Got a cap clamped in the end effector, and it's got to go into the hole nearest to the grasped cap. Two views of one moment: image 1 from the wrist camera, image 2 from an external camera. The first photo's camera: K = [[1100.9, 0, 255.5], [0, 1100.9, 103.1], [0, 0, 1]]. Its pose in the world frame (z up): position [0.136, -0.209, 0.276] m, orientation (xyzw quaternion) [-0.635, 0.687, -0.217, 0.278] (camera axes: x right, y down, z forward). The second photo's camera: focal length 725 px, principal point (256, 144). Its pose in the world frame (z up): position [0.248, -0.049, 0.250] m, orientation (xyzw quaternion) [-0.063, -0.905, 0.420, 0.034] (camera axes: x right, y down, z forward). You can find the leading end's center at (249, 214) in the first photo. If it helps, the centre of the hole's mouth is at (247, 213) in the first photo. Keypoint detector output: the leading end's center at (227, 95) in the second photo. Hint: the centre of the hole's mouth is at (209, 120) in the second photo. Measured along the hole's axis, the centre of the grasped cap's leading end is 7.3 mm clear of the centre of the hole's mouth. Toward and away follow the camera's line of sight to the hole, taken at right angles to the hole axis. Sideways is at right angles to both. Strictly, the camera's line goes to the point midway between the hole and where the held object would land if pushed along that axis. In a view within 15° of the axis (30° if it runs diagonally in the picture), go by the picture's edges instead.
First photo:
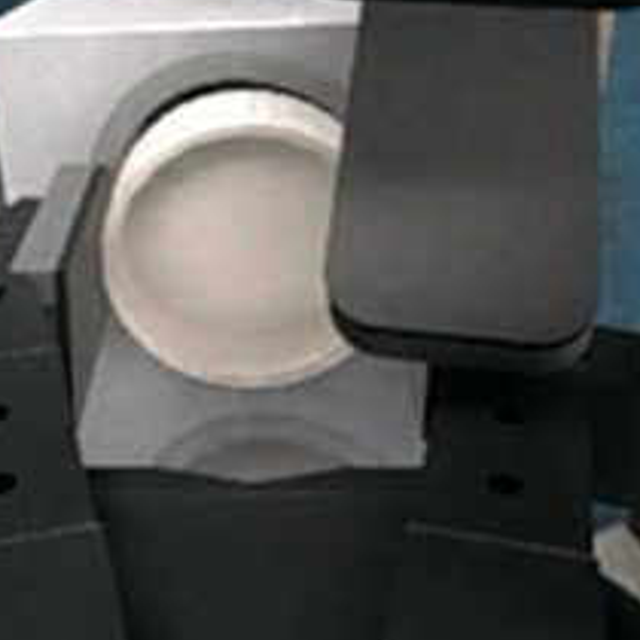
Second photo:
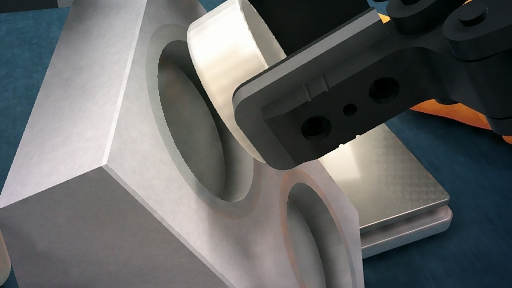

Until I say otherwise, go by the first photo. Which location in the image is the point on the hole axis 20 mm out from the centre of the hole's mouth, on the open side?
(215, 271)
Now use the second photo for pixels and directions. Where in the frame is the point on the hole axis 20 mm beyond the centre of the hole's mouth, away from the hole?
(277, 91)
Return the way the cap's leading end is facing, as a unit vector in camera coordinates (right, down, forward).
[-0.85, 0.47, 0.22]
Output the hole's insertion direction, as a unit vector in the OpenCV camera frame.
[-0.86, 0.34, 0.38]
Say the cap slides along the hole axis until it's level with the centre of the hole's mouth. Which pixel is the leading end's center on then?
(203, 106)
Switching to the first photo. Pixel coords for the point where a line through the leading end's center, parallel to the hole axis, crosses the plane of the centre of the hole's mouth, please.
(260, 195)
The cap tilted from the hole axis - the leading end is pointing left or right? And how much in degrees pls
10.7° left
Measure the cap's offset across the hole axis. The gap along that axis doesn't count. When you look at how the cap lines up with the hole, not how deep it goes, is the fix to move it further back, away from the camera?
Yes
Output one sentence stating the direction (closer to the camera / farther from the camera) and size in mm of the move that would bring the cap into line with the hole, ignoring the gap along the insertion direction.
Move it 3.9 mm farther from the camera.
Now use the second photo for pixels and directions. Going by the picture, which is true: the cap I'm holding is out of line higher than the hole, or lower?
higher
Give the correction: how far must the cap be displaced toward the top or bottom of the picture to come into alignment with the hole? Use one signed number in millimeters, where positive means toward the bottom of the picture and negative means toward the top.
+3.9 mm
